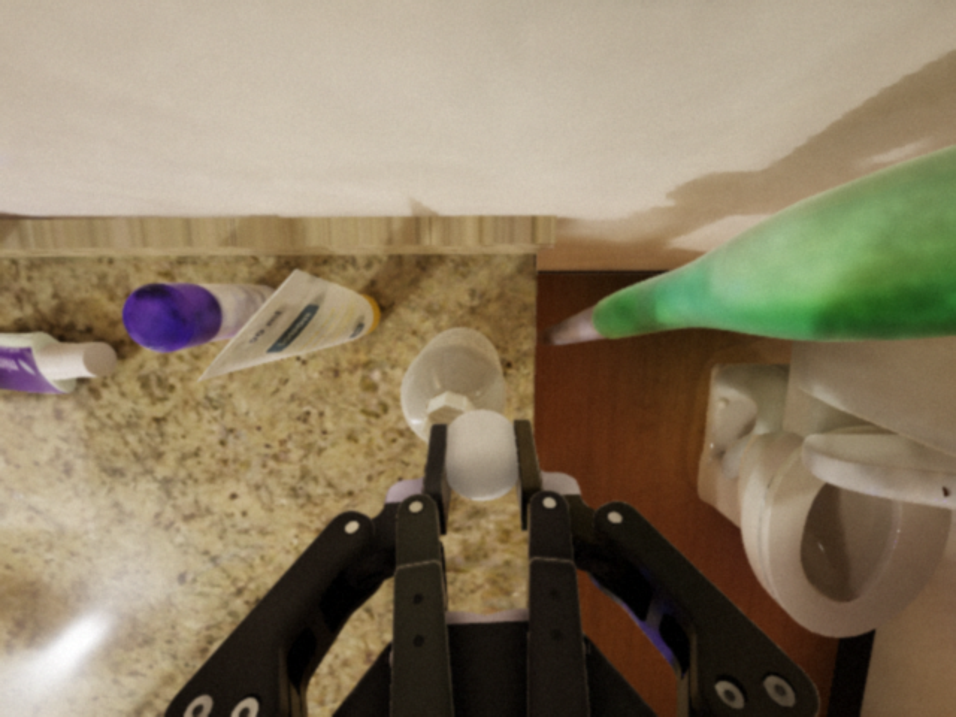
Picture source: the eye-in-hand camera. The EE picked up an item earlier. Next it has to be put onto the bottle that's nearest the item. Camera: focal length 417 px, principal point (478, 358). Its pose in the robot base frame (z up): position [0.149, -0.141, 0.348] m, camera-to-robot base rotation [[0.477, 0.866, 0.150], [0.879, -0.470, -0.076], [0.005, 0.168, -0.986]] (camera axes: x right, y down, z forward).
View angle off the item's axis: 38°
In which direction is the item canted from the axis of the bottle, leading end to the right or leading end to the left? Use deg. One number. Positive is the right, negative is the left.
-2
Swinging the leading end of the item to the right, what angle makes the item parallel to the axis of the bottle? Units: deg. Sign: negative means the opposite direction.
2
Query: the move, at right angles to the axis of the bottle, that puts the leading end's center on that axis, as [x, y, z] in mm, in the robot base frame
[-8.6, -11.4, 0.0]
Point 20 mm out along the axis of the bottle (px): (443, 446)
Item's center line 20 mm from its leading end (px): (482, 472)
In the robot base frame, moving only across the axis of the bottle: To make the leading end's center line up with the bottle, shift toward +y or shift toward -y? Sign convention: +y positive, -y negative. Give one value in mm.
-11.4
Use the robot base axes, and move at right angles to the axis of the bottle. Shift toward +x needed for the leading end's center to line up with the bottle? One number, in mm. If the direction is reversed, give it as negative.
-8.6
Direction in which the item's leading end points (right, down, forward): [-0.01, -0.45, 0.89]
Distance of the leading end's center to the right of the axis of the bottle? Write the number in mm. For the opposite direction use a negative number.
14.2
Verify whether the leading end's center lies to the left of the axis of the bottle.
No
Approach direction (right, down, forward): [0.00, -0.17, 0.99]
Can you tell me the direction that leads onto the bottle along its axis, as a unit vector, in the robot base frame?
[0.00, 0.00, -1.00]
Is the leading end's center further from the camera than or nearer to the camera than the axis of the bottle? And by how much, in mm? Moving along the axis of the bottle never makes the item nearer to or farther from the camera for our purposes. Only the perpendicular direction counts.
Further, 0.9 mm
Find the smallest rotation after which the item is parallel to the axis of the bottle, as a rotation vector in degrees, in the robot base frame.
[-8, -15, 0]
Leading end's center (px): (481, 438)
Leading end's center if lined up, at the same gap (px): (446, 433)
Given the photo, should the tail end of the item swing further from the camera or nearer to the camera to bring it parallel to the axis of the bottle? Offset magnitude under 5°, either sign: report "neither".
Nearer
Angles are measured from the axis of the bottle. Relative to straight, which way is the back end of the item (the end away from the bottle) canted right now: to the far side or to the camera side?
Far side
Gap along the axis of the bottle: 6.4 mm
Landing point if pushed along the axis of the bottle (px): (481, 433)
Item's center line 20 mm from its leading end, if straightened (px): (482, 458)
